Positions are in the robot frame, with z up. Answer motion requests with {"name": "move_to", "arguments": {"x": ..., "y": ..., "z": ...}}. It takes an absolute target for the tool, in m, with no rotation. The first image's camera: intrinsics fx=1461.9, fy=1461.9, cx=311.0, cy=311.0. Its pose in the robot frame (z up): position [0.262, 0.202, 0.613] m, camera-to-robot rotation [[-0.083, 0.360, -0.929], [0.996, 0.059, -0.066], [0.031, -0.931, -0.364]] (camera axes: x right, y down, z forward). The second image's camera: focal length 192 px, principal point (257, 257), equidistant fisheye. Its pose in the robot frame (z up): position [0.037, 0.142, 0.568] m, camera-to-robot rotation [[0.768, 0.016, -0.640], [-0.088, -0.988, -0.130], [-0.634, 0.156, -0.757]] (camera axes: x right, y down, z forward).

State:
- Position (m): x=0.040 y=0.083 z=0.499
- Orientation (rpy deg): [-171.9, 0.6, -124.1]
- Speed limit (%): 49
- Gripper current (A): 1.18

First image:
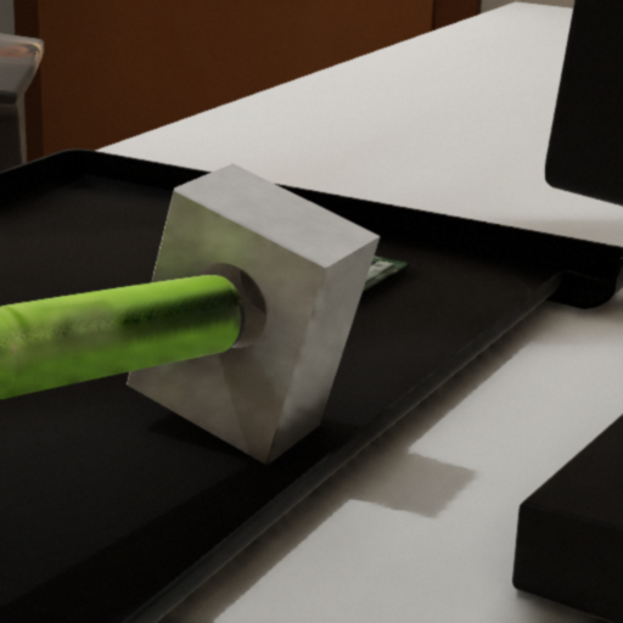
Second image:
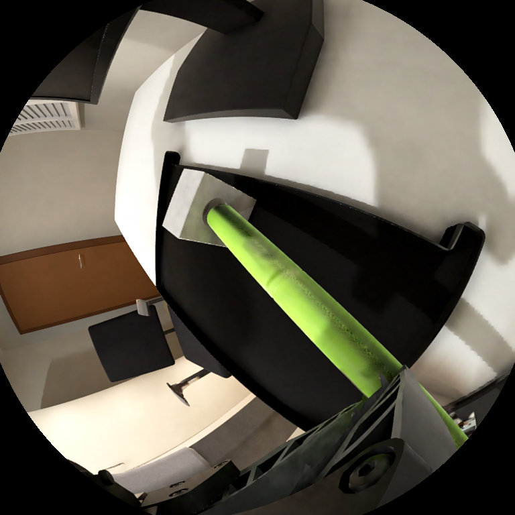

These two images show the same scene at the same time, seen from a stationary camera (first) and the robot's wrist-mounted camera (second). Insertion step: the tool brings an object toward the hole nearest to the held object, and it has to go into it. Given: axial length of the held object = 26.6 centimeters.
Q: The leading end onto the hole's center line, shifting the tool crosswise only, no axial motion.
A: {"name": "move_to", "arguments": {"x": 0.040, "y": 0.084, "z": 0.500}}
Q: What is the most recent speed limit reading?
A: 49%
